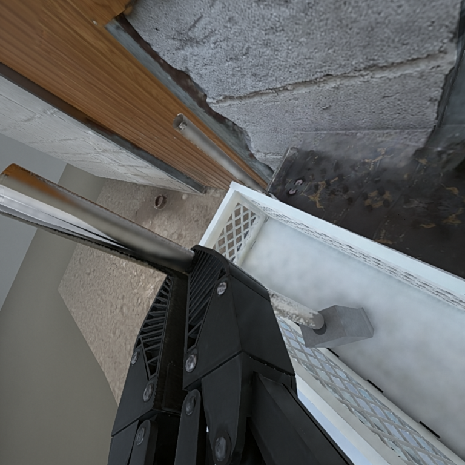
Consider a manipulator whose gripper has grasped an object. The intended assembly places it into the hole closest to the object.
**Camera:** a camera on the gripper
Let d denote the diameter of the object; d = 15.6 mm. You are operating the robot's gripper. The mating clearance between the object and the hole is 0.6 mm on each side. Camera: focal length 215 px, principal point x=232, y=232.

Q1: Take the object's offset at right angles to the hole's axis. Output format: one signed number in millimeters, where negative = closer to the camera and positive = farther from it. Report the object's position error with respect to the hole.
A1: -4.0

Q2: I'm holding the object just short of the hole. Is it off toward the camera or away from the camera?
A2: It's off toward the camera.

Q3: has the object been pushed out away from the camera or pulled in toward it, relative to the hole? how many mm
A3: pulled in toward the camera, 4.0 mm

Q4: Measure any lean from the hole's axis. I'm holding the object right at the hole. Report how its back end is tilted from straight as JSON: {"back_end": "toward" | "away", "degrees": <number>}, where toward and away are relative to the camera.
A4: {"back_end": "toward", "degrees": 12.1}

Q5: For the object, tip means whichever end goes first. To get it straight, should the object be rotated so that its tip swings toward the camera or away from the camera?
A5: Toward the camera

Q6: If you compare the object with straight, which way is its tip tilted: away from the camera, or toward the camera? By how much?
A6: Away from the camera, 12.1 degrees

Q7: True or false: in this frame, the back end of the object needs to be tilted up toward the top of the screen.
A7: False

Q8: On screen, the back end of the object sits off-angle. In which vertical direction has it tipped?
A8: Up

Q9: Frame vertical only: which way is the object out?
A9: Toward the top

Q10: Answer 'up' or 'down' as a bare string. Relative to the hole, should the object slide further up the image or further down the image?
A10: down

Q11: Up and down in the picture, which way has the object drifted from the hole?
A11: Up
